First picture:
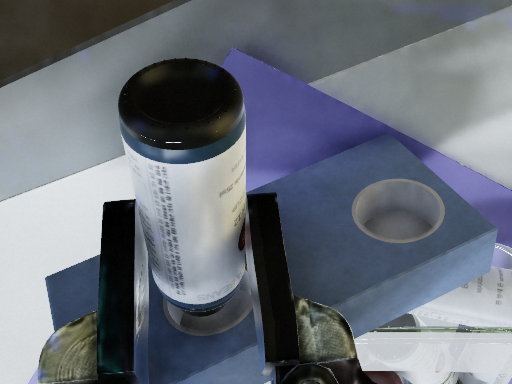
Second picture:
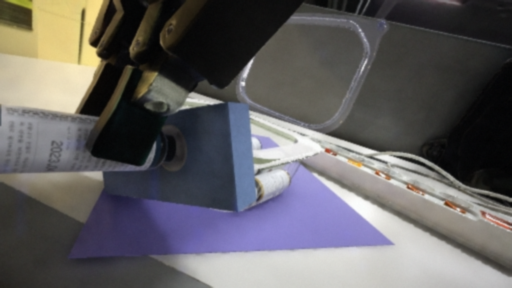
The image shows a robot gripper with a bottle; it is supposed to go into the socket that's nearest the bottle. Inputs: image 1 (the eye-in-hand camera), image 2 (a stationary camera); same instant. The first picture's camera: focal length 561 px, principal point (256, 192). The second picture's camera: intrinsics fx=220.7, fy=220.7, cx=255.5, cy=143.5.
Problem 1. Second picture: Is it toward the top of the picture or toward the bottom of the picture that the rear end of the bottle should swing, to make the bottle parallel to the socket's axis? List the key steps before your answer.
Leading end at (168, 148)
50 mm back along its center line: (49, 141)
If it were straight, that would be at (56, 164)
The difference has a component of 24.1 px toward the top of the picture
At about 2.63 px/mm, that's 24.1 / 2.63 = 9.2 mm
Its rear end leans asin(9.2 / 50) = 11° that way, so its leading end points toward the bottom of the picture
=> Down
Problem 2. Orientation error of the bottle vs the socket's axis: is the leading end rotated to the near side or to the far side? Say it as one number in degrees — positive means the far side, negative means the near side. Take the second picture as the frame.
-6
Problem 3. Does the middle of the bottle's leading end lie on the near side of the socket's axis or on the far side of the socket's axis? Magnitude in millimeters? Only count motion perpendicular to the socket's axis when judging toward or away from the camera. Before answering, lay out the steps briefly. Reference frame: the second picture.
The second picture: leading end at (168, 148), socket at (170, 148)
The first picture: leading end at (201, 290), socket at (210, 293)
Let g be the gap along the axis, d the offset away from the second picture's camera, and s the offset downward in the second picture
s ≈ -0.2 mm
In the second picture it looks 1.2 mm out along the axis: 0.78 g + 0.63 d = 1.2
In the first picture it looks -1.9 mm across the axis (right is positive): 0.99 d - 0.14 s = -1.9
Solving: g = 3.1 mm, d = -1.9 mm
=> Near side, 1.9 mm
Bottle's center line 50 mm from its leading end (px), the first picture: (188, 167)
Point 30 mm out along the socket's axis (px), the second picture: (117, 155)
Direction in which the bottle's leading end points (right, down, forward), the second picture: [0.60, 0.07, 0.80]
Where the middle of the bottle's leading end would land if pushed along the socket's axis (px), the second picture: (172, 147)
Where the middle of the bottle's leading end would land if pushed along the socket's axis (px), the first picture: (204, 297)
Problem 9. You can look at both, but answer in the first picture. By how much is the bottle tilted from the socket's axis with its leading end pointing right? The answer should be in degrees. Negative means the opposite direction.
-8
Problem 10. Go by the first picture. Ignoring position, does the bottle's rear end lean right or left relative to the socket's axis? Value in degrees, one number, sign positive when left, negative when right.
-8
